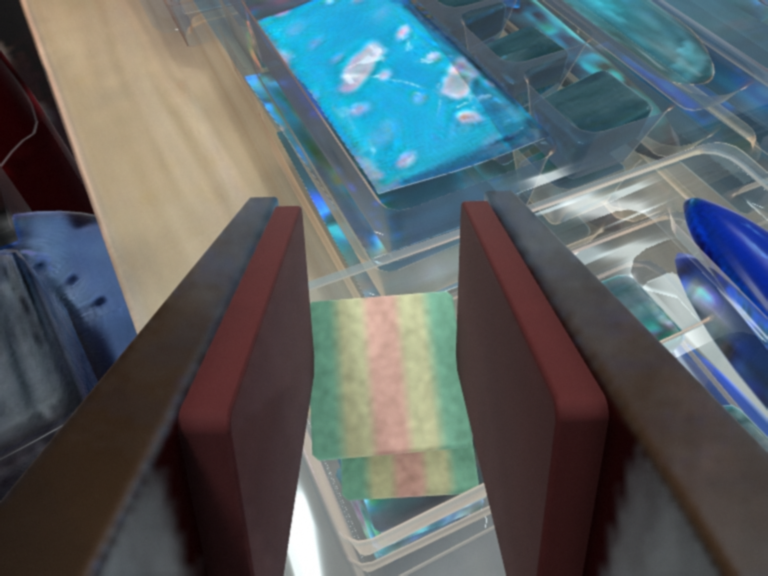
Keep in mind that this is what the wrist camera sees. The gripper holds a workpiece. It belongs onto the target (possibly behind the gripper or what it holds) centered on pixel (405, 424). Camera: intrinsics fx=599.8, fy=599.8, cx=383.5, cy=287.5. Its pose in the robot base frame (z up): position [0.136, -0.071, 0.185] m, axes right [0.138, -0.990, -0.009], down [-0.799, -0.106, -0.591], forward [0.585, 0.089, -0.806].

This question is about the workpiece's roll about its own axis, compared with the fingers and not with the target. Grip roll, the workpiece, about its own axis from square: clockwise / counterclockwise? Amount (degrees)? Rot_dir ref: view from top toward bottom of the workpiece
3 deg counterclockwise
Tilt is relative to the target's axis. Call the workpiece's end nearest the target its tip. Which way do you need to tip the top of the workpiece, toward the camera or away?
away
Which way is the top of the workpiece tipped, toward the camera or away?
toward
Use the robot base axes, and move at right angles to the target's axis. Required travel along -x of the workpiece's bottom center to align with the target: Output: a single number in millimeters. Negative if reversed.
-0.2
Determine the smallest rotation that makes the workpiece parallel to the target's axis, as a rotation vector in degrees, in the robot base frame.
[-3, 14, 0]
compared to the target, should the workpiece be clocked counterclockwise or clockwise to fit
clockwise
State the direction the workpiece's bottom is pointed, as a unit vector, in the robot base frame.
[0.24, 0.05, -0.97]
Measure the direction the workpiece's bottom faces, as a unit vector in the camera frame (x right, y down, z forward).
[0.00, 0.37, 0.93]
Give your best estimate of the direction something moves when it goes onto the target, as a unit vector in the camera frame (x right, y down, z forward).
[0.01, 0.59, 0.81]
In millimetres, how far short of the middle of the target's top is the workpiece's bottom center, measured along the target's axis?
16.1 mm
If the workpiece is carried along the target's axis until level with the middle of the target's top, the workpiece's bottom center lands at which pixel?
[386, 422]
